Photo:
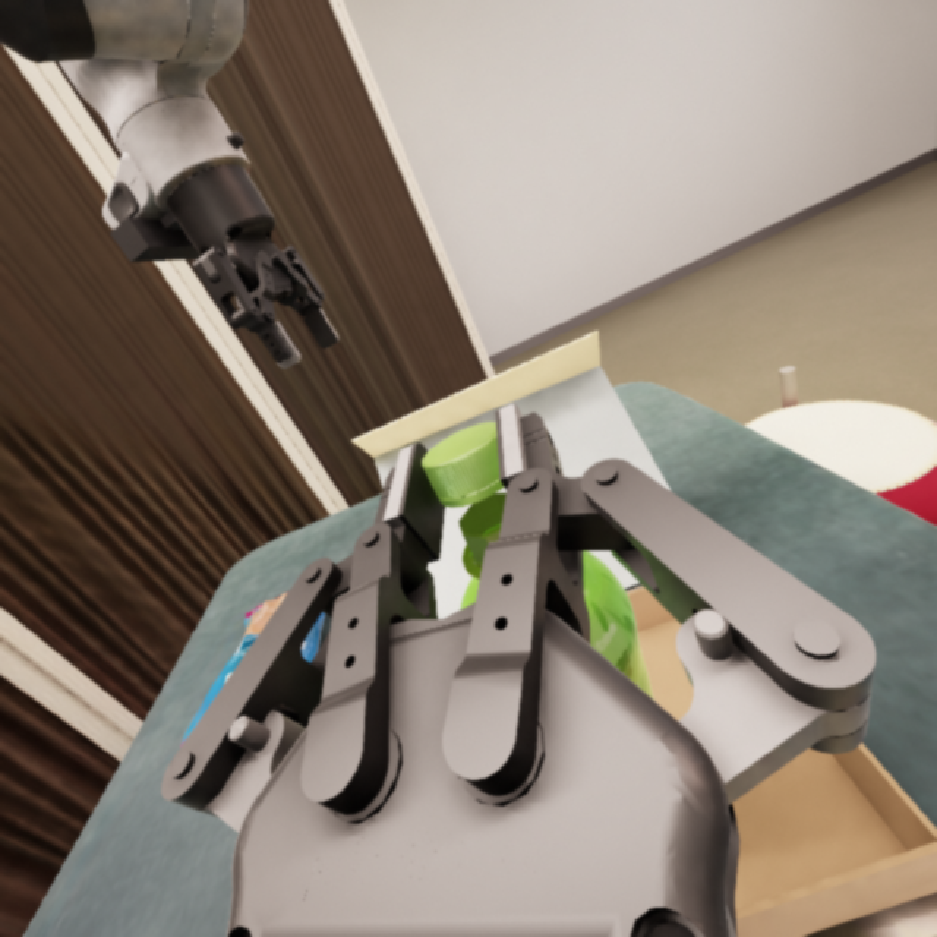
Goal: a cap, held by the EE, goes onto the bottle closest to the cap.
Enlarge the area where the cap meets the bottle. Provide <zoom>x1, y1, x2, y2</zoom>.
<zoom>430, 420, 590, 580</zoom>
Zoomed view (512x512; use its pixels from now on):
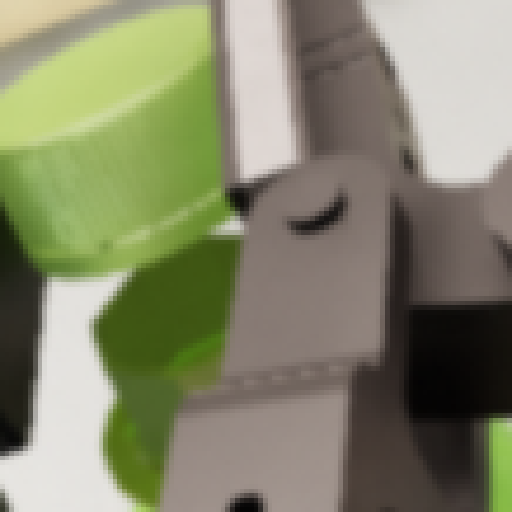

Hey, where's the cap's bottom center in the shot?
(159, 198)

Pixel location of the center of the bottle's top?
(193, 301)

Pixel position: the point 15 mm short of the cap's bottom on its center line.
(97, 77)

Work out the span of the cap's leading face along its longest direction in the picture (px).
284 px

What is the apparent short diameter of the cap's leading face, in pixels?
103 px

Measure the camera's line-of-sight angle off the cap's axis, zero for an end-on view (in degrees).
69 degrees

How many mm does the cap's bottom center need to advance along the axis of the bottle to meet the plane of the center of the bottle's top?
11 mm

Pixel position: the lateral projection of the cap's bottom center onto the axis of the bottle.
(155, 221)

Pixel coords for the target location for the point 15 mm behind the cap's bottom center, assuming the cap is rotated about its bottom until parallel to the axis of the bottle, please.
(103, 81)

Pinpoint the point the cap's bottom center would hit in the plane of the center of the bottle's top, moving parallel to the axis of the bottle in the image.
(196, 276)

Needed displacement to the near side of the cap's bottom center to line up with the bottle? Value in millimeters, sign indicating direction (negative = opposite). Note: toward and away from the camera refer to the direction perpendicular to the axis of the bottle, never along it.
4

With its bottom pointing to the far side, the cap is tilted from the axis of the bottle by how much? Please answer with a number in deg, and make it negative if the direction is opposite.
-7

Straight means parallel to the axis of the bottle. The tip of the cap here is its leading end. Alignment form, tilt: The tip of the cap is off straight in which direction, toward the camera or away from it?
The tip is off straight by 7° toward the camera.

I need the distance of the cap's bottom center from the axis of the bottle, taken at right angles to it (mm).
4 mm
